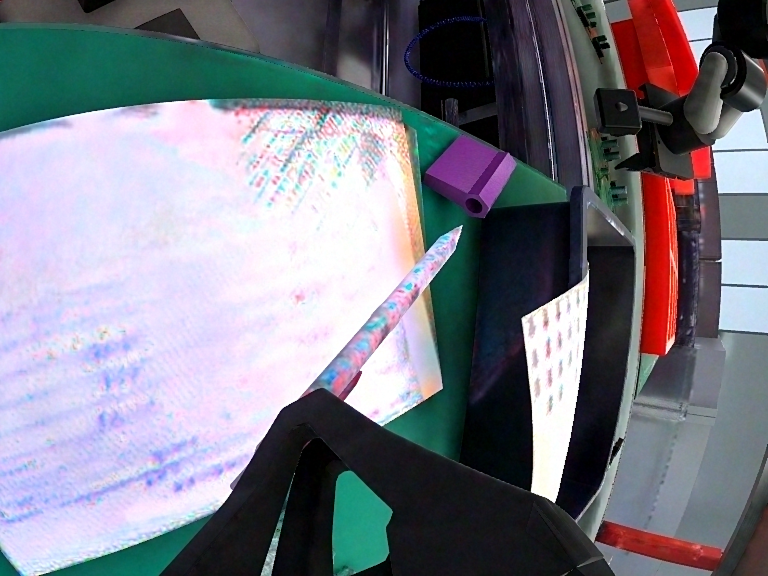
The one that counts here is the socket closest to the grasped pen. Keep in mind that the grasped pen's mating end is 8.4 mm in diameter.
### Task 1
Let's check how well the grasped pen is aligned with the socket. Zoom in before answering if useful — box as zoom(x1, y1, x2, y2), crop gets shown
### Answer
zoom(410, 160, 540, 290)
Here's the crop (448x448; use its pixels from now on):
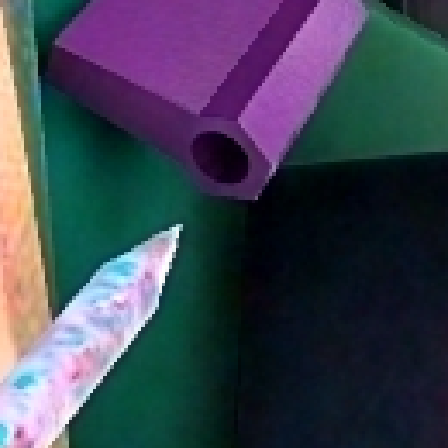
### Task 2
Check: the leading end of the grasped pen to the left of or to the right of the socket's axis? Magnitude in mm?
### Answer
Right, 0.7 mm
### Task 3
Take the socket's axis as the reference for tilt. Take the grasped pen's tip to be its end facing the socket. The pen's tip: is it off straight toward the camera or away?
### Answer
Away, by 10°.
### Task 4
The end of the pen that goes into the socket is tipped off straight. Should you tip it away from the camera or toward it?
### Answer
toward
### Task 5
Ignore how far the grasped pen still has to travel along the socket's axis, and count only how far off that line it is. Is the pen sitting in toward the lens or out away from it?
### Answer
in
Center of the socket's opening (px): (220, 158)
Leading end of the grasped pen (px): (179, 226)
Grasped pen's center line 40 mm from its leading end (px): (33, 405)
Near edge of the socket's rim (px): (233, 139)
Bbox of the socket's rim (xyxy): [191, 131, 249, 184]
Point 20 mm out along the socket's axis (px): (161, 242)
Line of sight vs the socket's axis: 45 deg
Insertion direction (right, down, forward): [0.55, -0.71, 0.44]
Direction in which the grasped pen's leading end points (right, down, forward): [0.54, -0.61, 0.58]
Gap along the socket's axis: 21.8 mm
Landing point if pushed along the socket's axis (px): (243, 133)
